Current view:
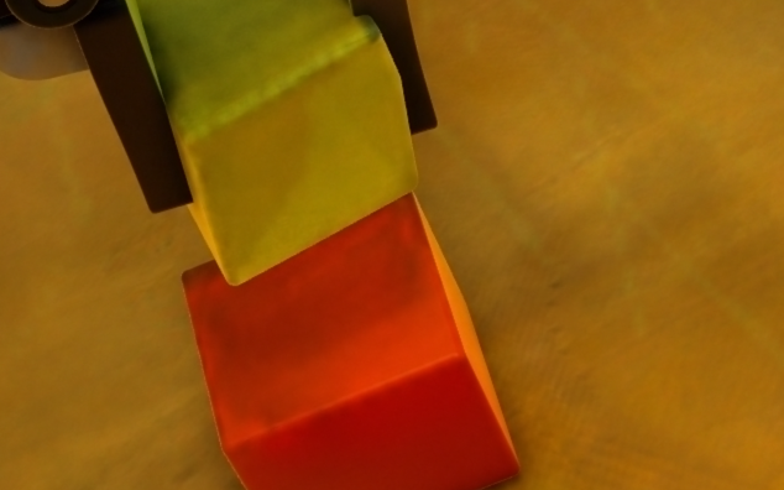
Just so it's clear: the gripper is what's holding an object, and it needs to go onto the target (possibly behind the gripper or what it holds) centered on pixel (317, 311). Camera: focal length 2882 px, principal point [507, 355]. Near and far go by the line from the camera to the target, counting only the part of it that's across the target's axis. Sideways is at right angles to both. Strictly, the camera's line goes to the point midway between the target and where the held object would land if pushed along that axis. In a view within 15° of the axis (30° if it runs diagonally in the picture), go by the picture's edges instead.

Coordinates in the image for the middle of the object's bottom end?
[286, 168]
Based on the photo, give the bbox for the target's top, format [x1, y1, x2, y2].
[173, 177, 470, 452]
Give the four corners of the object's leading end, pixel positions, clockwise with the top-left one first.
[154, 146], [337, 51], [425, 191], [232, 292]
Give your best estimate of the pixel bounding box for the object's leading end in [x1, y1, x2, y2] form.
[154, 51, 425, 292]
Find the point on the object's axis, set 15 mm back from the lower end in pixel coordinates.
[250, 93]
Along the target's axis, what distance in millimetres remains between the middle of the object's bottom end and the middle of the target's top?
23.0 mm
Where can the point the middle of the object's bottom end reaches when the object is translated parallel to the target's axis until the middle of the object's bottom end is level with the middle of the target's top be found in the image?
[337, 273]
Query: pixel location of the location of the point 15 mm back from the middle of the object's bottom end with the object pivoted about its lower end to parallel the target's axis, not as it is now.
[250, 94]
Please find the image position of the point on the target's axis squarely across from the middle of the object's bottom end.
[264, 206]
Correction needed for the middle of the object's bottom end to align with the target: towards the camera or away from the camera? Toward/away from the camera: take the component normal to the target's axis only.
Towards
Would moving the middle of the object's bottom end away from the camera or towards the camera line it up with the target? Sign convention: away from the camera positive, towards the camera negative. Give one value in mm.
-4.9
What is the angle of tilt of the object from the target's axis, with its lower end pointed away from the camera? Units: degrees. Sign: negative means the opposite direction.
-1
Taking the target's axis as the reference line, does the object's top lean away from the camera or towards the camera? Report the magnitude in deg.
1 deg away
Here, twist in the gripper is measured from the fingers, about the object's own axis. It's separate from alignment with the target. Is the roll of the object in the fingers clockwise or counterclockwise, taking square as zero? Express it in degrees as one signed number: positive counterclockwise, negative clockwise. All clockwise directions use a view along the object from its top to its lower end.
+9
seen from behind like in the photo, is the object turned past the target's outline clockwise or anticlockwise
anticlockwise
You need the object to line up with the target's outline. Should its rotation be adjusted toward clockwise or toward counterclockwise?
It should be adjusted toward clockwise.
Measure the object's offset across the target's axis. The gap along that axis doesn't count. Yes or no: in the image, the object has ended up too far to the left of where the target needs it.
No
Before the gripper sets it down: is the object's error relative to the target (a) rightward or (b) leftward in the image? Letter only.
a
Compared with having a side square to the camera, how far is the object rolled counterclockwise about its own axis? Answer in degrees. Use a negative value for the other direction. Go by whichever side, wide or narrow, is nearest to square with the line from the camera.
+3
